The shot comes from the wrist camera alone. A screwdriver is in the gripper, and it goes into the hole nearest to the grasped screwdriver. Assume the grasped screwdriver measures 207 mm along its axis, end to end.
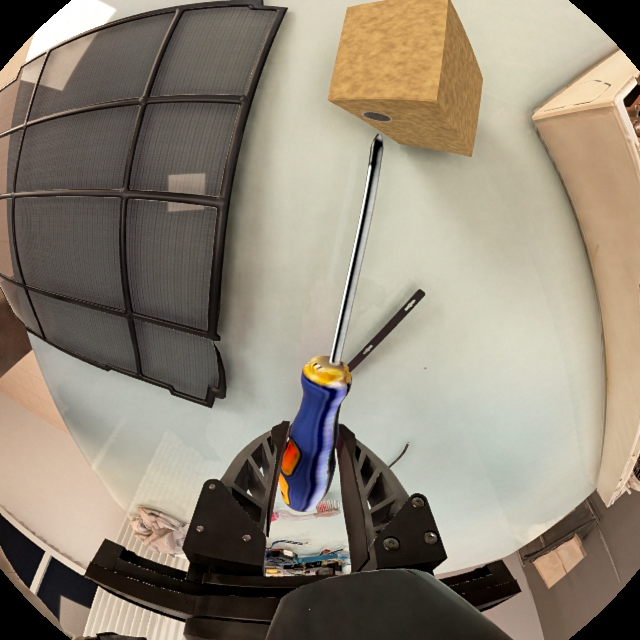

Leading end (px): (379, 134)
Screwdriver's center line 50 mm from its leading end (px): (356, 256)
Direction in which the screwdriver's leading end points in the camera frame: [0.17, -0.93, -0.33]
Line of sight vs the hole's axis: 73.0°
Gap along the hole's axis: 7.2 mm
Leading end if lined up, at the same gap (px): (374, 133)
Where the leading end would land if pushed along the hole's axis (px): (382, 117)
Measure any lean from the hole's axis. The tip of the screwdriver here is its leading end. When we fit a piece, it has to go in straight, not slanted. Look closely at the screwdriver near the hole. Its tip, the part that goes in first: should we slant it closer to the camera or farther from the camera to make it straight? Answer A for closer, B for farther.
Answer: A
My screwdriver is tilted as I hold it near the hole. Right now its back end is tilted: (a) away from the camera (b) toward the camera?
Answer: b
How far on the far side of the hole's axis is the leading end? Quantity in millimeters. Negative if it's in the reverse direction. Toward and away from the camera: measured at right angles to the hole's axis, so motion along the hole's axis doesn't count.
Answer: -0.3
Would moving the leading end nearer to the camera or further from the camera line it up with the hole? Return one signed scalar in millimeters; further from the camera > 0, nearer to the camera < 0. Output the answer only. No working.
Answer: 0.3
